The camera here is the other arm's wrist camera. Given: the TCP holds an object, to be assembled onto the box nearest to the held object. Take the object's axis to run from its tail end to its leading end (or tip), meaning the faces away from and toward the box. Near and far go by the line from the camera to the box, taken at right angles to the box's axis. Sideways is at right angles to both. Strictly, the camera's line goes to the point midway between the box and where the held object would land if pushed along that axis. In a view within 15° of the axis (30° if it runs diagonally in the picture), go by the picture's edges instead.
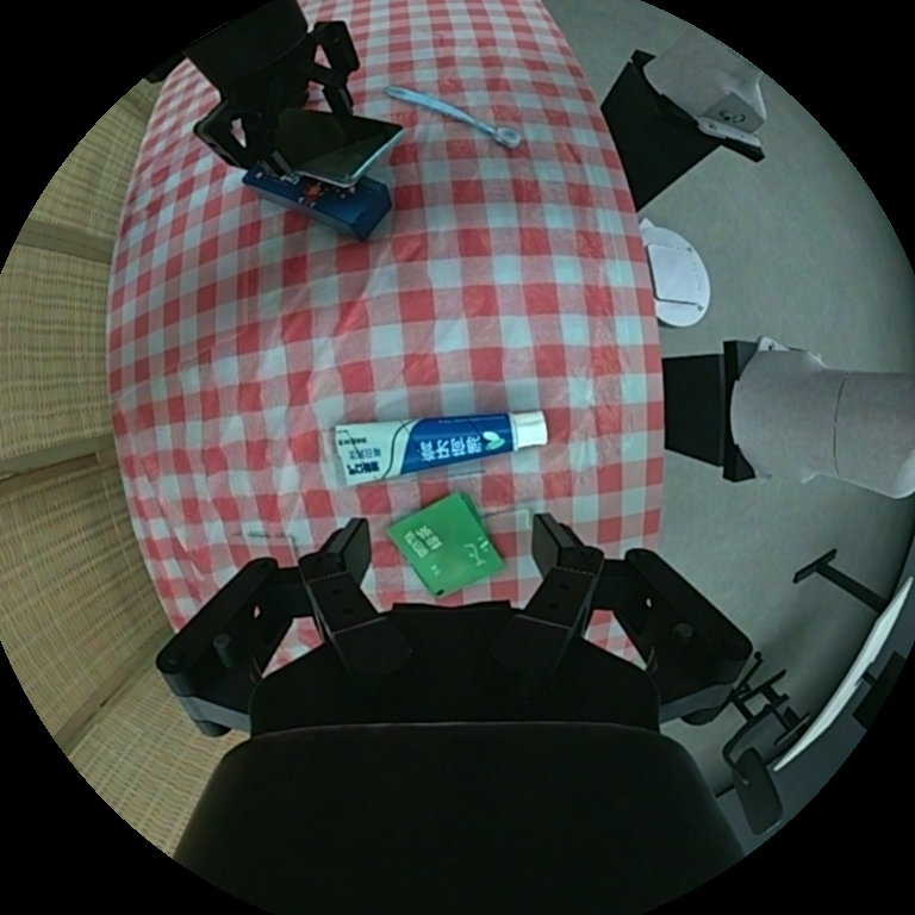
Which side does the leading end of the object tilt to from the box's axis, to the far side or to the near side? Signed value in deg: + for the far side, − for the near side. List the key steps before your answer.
If it were straight, the object would be seen about 47° from end-on
It's seen about 55° from end-on
Its tail end leans 55 - 47 = 8° to the far side, so its leading end points to the near side
Answer: -8

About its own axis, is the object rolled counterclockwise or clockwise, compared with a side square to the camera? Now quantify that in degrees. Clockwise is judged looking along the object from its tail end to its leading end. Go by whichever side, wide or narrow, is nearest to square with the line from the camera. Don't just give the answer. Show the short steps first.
Across its leading end, its midline runs from [287, 170] to [341, 116]
Square to the camera, that would run from [279, 164] to [351, 121]
So it's rolled about 27° counterclockwise
Answer: Counterclockwise, 27°

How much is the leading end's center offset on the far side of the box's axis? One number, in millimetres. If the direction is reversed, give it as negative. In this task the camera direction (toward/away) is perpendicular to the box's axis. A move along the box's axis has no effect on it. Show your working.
Leading end at [314, 141], box at [304, 178]
Gap along the axis ≈ 25.4 mm
Pushed straight on, it lands at [323, 156]
Its miss has a component of 9.5 px to the far side
Scale that way ≈ 0.65 px/mm
Offset = 9.5 / 0.65 = 14.6 mm
Answer: +14.6

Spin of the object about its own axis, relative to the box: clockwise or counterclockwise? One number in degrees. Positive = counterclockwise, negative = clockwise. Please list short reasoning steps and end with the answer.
Across its leading end, its midline runs from [287, 170] to [341, 116]
Matched to the box, that would run from [288, 170] to [341, 116]
So it's rolled about 1° clockwise
Answer: -1

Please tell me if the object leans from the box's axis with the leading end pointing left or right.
Right

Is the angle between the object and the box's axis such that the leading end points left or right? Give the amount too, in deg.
Right, 3°
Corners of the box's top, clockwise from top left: [268, 145], [385, 184], [352, 224], [239, 180]
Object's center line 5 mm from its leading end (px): [312, 138]
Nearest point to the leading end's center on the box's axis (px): [295, 164]
